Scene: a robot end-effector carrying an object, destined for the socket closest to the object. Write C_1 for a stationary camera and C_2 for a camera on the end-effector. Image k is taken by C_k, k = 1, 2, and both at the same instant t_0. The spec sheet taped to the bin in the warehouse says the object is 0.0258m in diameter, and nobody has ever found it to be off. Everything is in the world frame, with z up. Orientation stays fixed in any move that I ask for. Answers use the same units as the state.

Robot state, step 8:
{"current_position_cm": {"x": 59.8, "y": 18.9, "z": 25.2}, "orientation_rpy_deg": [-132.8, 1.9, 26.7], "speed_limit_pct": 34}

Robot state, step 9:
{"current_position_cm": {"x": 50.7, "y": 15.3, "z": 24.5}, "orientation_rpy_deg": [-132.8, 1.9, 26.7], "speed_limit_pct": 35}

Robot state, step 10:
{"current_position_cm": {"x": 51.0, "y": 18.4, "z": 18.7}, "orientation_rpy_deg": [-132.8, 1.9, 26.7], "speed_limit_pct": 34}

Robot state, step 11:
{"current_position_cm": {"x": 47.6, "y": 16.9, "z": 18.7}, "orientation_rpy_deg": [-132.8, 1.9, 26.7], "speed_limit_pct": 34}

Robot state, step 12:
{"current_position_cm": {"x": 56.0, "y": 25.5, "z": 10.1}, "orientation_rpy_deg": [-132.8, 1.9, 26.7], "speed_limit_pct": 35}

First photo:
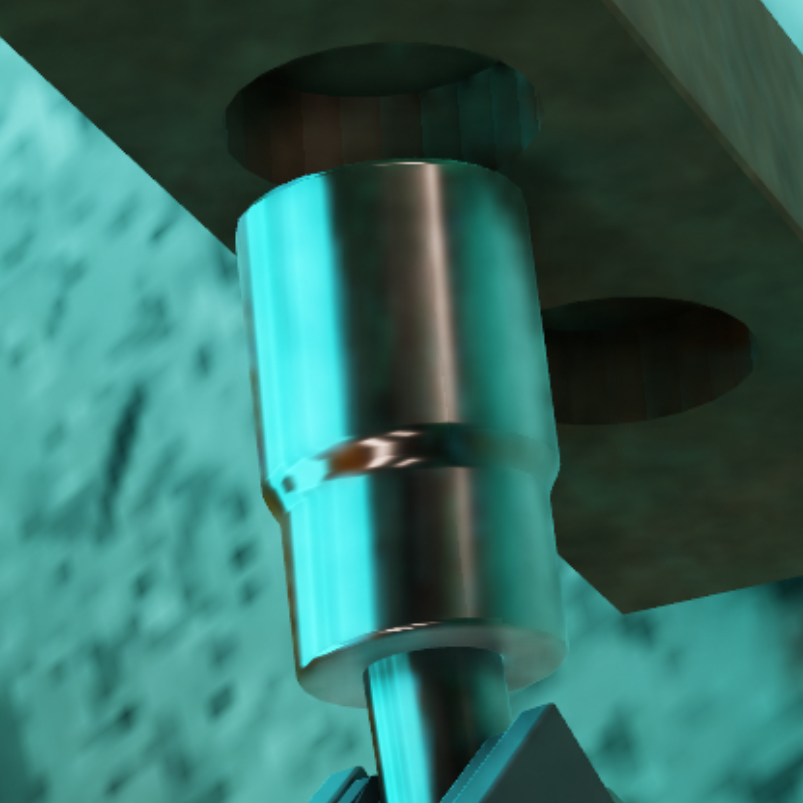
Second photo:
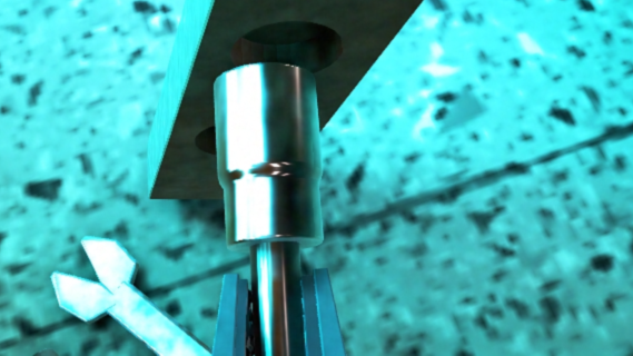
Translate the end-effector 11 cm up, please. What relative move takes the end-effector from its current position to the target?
{"x": 0.0, "y": 0.0, "z": 11.0}
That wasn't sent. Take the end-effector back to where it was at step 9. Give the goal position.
{"x": 50.7, "y": 15.3, "z": 24.5}
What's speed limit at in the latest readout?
35%
